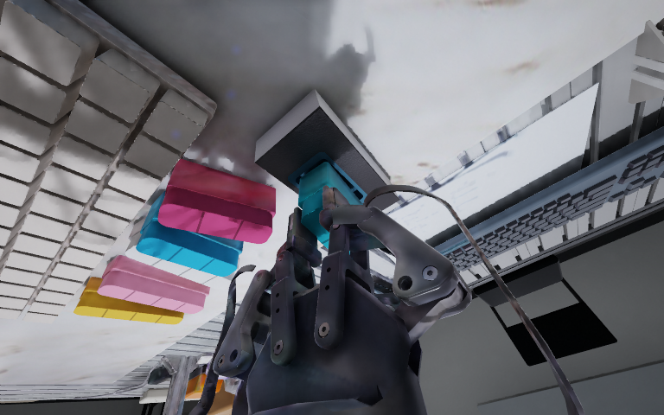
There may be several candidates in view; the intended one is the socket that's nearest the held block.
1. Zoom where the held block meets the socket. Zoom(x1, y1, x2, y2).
zoom(250, 110, 390, 250)
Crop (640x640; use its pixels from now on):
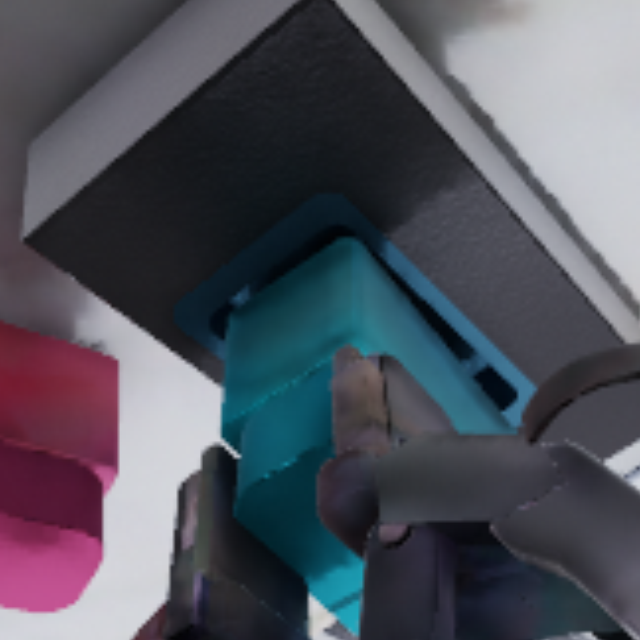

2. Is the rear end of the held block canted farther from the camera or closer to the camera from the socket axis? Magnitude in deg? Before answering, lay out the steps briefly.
If it were straight, the held block would be seen about 44° from end-on
It's seen about 36° from end-on
Its rear end leans 44 - 36 = 8° closer to the camera, so its leading end points farther from the camera
Answer: 8° closer

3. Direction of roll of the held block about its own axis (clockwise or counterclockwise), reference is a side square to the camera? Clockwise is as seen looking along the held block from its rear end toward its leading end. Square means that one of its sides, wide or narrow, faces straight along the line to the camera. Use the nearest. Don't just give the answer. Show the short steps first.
Across its leading end, its midline runs from (318, 419) to (444, 342)
Square to the camera, that would run from (302, 387) to (457, 376)
So it's rolled about 32° counterclockwise
Answer: Counterclockwise

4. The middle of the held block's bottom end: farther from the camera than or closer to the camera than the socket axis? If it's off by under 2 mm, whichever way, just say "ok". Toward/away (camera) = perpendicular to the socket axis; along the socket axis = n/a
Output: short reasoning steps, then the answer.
Leading end at (380, 382), socket at (372, 362)
Gap along the axis ≈ 7.0 mm
Pushed straight in, it lands at (374, 360)
Its miss has a component of 2.0 px closer to the camera
Scale that way ≈ 3.44 px/mm
Offset = 2.0 / 3.44 = 0.6 mm
Answer: ok

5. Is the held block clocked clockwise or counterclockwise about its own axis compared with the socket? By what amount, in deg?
3° clockwise

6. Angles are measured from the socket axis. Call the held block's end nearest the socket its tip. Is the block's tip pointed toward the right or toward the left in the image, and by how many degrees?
Toward the right, 6°

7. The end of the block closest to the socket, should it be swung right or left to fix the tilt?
It should be swung left.
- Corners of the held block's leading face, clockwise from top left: (219, 317), (351, 229), (525, 440), (403, 508)
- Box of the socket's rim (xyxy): [199, 216, 524, 478]
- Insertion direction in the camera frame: [-0.17, -0.71, 0.68]
